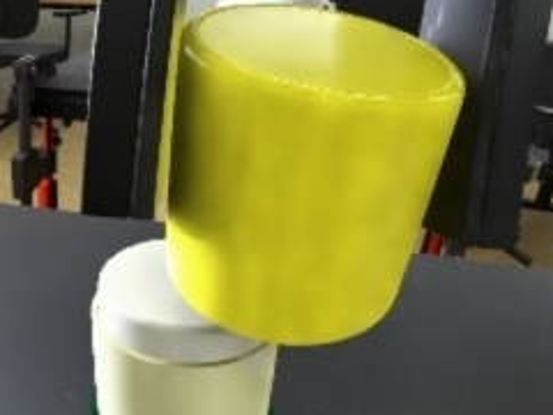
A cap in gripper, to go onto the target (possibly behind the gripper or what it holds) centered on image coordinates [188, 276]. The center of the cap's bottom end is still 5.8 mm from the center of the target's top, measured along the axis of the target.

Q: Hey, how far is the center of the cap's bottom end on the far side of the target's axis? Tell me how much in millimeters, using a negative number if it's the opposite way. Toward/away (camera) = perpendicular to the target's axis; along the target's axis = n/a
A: -2.4
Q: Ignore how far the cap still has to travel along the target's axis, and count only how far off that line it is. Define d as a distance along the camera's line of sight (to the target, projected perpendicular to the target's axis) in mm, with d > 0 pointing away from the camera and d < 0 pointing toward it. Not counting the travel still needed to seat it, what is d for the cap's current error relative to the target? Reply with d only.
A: -2.4
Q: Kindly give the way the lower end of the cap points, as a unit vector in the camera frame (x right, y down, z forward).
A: [-0.20, 0.77, 0.61]
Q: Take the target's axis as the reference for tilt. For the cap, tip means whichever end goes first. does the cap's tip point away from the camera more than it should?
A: yes
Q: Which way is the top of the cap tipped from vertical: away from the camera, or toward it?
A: toward
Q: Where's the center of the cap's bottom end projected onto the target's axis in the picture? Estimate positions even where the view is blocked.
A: [191, 238]
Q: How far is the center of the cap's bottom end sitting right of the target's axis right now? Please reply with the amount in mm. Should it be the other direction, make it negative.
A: 12.3
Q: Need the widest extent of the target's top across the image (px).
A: 181 px
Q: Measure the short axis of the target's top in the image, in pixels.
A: 93 px
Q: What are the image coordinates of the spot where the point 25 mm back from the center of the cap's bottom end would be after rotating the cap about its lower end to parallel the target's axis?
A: [315, 64]
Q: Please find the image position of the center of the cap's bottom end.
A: [283, 257]
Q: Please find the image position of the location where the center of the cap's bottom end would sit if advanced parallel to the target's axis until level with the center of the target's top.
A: [278, 295]
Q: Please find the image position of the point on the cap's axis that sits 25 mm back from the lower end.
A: [320, 76]
